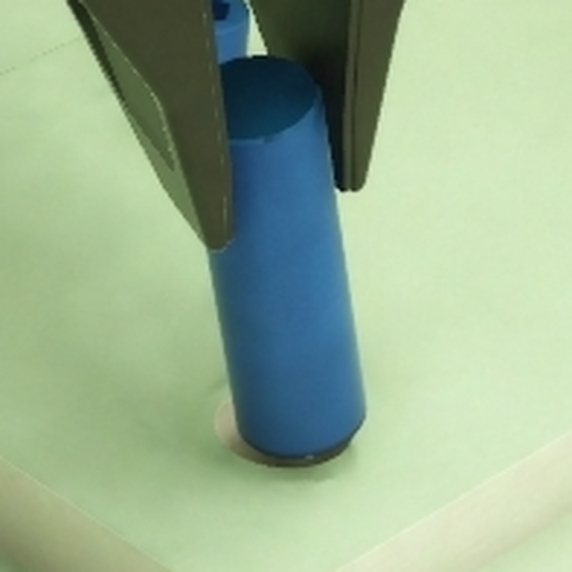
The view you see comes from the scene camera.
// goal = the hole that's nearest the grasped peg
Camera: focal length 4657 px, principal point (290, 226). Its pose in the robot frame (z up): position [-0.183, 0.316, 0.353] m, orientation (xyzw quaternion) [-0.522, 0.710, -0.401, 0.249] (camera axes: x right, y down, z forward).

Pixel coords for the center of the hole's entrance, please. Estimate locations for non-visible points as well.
(284, 425)

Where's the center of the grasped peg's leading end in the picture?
(301, 415)

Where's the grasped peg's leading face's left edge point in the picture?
(236, 418)

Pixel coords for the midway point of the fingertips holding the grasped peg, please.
(257, 190)

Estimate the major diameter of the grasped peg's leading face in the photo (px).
132 px

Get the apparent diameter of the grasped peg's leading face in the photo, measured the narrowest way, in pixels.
90 px

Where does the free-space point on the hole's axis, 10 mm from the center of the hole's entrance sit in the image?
(289, 358)

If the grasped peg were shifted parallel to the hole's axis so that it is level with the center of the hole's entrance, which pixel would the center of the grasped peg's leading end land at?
(299, 445)

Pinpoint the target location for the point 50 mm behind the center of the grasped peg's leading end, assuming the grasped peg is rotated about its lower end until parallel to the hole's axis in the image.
(330, 62)

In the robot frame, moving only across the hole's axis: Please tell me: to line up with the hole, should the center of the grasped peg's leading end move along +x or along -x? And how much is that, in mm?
+x, 4.3 mm

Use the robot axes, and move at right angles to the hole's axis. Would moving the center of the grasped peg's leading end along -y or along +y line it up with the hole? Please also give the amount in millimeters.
+y, 0.4 mm

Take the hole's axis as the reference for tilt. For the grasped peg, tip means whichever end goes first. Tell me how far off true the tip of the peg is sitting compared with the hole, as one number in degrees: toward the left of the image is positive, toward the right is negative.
-10°

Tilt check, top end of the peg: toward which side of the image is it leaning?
Left

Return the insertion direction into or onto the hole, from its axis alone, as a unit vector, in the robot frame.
[0.00, 0.00, -1.00]

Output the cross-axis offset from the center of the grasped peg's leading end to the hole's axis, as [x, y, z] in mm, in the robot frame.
[4.3, 0.4, 0.0]

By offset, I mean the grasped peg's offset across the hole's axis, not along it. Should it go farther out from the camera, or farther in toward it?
Farther out from the camera, 3.8 mm.

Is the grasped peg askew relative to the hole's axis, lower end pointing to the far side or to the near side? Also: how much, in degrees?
far side, 8 deg

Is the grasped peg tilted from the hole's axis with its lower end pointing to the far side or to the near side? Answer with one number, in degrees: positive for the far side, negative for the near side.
+8
